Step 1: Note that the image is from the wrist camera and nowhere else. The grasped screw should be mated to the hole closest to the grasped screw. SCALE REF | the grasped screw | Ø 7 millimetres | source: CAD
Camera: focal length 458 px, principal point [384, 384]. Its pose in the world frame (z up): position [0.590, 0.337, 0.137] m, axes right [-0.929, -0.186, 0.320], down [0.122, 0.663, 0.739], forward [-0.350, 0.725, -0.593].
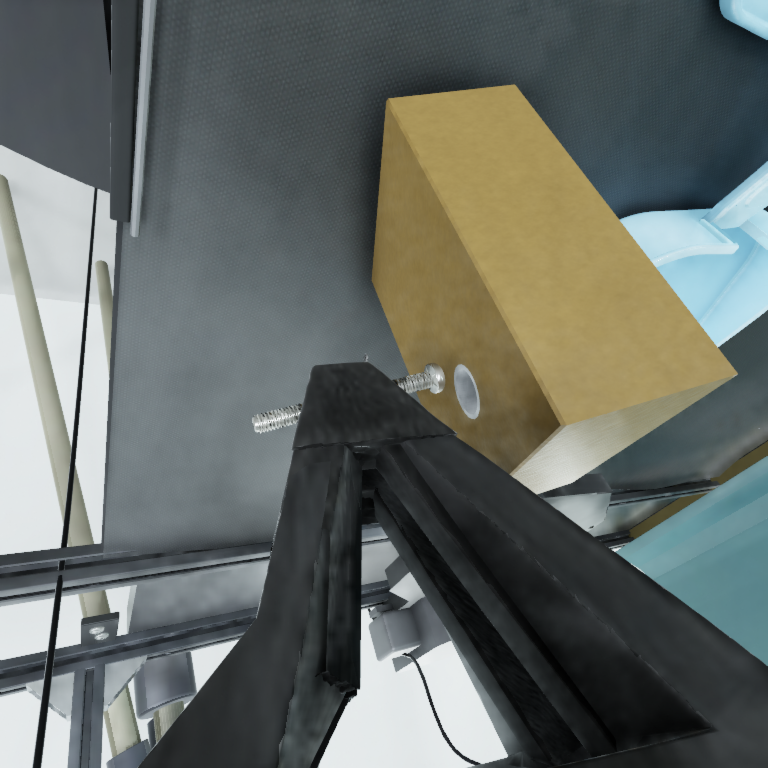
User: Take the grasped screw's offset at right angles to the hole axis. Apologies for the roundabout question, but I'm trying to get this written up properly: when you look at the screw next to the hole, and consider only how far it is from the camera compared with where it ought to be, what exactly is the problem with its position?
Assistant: It's too close to the camera
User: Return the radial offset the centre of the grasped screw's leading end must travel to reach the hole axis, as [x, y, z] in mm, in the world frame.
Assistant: [-1.6, 9.0, -0.2]
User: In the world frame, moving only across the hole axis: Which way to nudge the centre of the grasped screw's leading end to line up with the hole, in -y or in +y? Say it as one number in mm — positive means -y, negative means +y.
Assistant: -9
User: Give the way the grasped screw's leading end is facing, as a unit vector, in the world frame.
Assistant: [-0.99, -0.11, -0.06]
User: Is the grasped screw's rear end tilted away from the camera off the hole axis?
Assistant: No
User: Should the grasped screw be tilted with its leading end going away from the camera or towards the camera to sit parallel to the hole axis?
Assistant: Towards
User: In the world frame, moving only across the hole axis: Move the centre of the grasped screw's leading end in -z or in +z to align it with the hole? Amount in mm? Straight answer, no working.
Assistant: 0 mm
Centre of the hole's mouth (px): [466, 391]
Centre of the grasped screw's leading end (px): [441, 376]
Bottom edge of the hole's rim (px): [472, 414]
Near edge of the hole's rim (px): [475, 389]
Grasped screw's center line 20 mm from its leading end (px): [359, 397]
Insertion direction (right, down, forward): [0.95, -0.24, 0.21]
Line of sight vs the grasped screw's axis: 65 degrees
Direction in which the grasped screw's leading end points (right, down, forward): [0.92, -0.24, 0.30]
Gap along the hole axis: 8 mm
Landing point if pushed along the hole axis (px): [472, 368]
